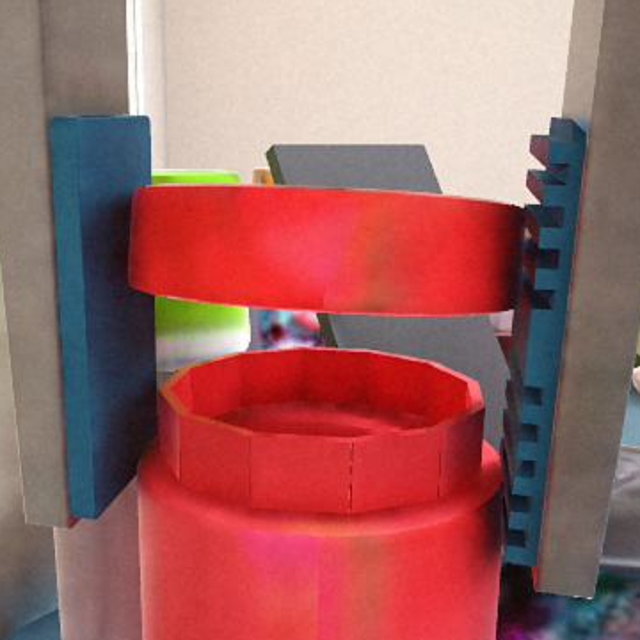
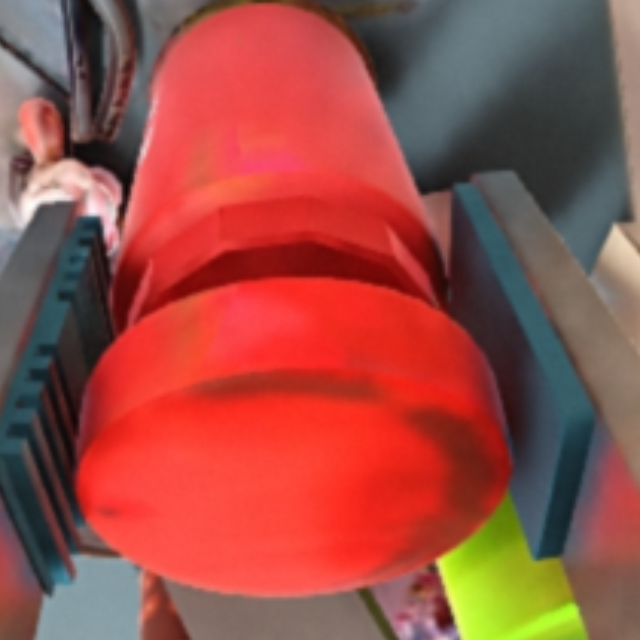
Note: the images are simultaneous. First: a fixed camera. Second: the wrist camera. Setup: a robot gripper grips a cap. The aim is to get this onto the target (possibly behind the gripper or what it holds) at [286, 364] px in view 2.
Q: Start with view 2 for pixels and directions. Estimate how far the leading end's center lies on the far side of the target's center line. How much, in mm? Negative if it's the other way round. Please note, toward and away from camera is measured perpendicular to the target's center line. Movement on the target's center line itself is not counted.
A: -1.7
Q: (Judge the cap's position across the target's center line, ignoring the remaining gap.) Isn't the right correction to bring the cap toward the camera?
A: No
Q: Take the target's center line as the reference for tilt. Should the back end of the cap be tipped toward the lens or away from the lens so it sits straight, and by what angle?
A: Toward the lens, 6°
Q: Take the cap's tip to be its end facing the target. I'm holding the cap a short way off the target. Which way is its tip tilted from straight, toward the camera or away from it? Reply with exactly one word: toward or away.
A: toward
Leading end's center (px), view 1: (321, 295)
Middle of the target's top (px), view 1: (321, 385)
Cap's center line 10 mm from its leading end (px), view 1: (326, 214)
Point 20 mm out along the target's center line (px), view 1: (324, 230)
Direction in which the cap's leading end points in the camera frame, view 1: [-0.05, 0.99, 0.11]
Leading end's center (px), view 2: (290, 422)
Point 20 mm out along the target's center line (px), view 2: (297, 484)
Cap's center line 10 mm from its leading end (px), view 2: (295, 494)
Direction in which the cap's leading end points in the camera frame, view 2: [-0.06, -0.51, 0.86]
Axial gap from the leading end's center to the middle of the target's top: 12.0 mm
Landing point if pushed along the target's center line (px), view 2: (284, 355)
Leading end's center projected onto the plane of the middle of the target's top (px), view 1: (320, 389)
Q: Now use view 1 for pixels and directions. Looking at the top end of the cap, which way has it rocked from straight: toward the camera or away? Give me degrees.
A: Away from the camera, 6°
